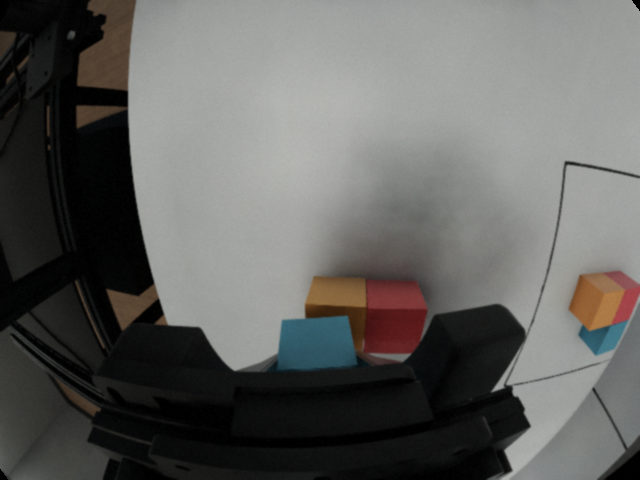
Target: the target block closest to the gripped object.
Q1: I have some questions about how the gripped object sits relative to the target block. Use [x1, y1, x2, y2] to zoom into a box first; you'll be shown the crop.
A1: [220, 250, 380, 410]
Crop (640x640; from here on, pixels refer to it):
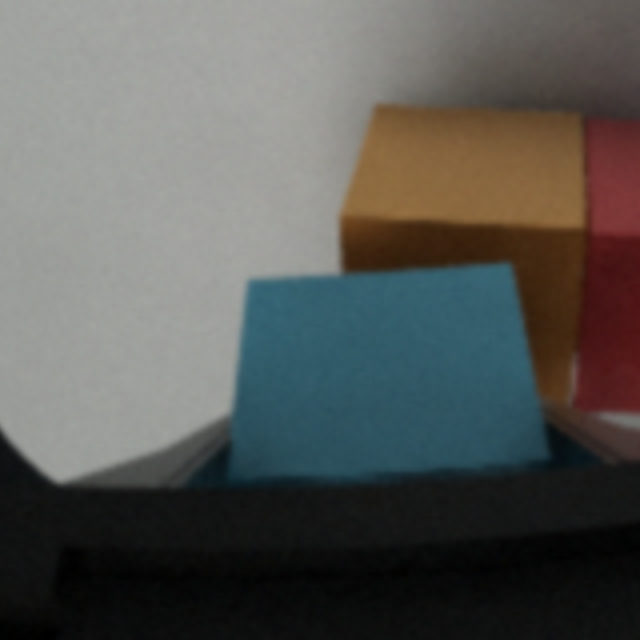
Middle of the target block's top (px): (459,319)
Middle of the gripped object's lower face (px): (386,365)
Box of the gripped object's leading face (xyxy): [246, 261, 511, 451]
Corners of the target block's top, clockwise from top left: (337,213), (588,227), (569,410), (345,395)
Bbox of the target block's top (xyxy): [337, 213, 588, 410]
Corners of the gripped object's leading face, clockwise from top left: (246,277), (511,261), (509,437), (278,451)
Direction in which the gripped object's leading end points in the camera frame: [-0.04, -0.39, 0.92]
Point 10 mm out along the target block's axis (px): (454,357)
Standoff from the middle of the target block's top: 13.1 mm
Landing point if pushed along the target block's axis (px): (397,316)
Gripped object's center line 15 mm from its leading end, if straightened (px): (372,429)

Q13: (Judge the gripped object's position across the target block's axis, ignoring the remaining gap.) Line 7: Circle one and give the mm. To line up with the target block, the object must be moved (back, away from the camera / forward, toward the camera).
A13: Forward, toward the camera, 1.5 mm

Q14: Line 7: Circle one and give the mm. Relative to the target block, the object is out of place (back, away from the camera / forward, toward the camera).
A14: Back, away from the camera, 1.5 mm

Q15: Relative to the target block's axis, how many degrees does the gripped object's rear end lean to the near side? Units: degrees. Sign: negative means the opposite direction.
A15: -2

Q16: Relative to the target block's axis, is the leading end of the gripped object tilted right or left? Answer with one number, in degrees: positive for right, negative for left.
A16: -10

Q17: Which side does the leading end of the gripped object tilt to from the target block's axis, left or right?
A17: Left

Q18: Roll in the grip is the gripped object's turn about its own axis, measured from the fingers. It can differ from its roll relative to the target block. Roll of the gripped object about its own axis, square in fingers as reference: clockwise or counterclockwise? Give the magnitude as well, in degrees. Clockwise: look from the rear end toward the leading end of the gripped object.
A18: 1° counterclockwise
